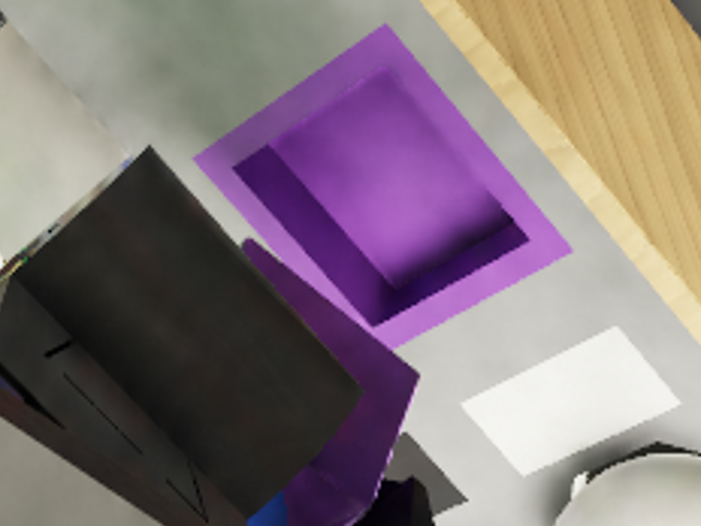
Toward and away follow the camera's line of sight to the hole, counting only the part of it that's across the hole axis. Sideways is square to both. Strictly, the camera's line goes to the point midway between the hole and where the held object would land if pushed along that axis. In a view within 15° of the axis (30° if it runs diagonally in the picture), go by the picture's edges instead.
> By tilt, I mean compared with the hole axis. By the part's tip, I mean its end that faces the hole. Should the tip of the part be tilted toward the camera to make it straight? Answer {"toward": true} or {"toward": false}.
{"toward": true}

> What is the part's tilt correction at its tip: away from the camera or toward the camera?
The tip needs 7° toward the camera.

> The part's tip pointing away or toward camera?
away

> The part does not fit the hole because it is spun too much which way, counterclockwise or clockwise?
counterclockwise

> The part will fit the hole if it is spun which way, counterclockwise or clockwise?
clockwise

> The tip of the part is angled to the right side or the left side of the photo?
It is angled to the left side.

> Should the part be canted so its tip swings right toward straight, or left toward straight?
Right

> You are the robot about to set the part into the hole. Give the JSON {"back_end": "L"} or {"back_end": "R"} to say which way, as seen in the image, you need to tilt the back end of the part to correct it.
{"back_end": "L"}
